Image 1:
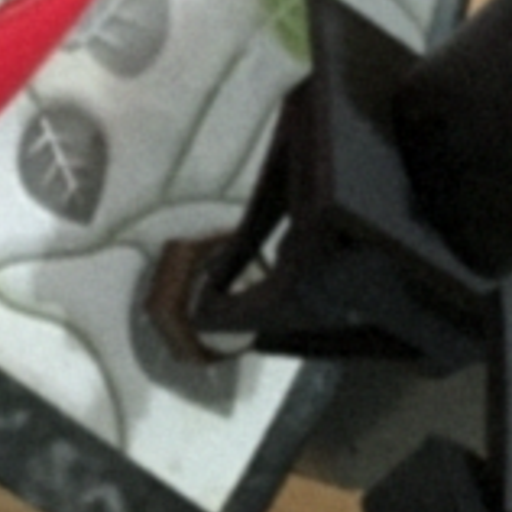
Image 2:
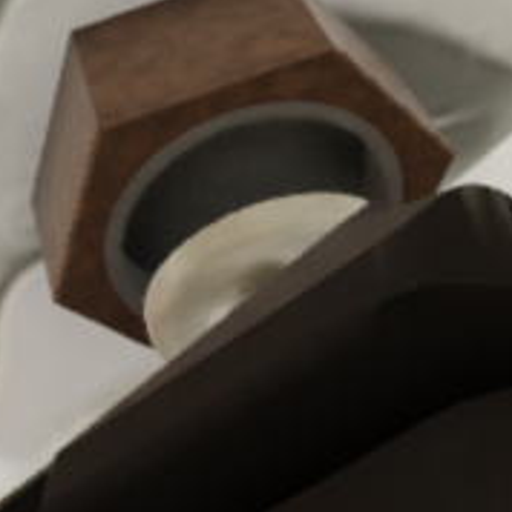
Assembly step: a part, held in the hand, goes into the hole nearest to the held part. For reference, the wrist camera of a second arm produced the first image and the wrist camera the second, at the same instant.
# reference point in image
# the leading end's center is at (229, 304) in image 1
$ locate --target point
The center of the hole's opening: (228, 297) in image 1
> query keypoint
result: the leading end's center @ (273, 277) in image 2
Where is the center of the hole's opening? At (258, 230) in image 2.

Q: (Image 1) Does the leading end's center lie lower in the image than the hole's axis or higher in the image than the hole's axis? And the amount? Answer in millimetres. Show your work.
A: Leading end at (229, 304), hole at (228, 297)
Gap along the axis ≈ 4.3 mm
Pushed straight in, it lands at (221, 303)
Its miss has a component of 7.3 px toward the bottom of the picture
Scale that way ≈ 3.07 px/mm
Offset = 7.3 / 3.07 = 2.4 mm
Answer: lower, 2.4 mm
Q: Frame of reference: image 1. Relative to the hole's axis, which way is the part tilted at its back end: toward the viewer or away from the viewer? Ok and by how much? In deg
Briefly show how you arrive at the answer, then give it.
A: If it were straight, the part would be seen about 39° from end-on
It's seen about 32° from end-on
Its back end leans 39 - 32 = 7° toward the viewer, so its leading end points away from the viewer
Answer: toward, 7 deg
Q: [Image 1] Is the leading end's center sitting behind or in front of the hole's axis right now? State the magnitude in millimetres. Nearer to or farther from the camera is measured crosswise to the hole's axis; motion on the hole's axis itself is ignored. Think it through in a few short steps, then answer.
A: Image 1: leading end at (229, 304), hole at (228, 297)
Image 2: leading end at (273, 277), hole at (258, 230)
Let g be the gap along the axis, d the offset away from image 1's camera, and s the offset downward in image 1
s ≈ 2.4 mm
In image 1 it looks 0.6 mm out along the axis: 0.63 g + 0.78 d = 0.6
In image 2 it looks 5.5 mm out along the axis: 0.72 g - 0.41 d + 0.56 s = 5.5
Solving: g = 4.3 mm, d = -2.7 mm
Answer: in front, 2.7 mm
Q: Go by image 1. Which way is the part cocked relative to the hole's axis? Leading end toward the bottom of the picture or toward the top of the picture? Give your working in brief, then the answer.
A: Leading end at (229, 304)
10 mm back along its center line: (244, 309)
If it were straight, that would be at (247, 307)
The difference has a component of 2.7 px toward the bottom of the picture
At about 3.21 px/mm, that's 2.7 / 3.21 = 0.8 mm
Its back end leans asin(0.8 / 10) = 5° that way, so its leading end points toward the top of the picture
Answer: up
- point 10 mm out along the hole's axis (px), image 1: (246, 299)
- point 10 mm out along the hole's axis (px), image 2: (287, 292)
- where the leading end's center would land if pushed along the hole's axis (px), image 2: (261, 252)
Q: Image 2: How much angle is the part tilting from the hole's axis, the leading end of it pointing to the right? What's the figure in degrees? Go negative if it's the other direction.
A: 3
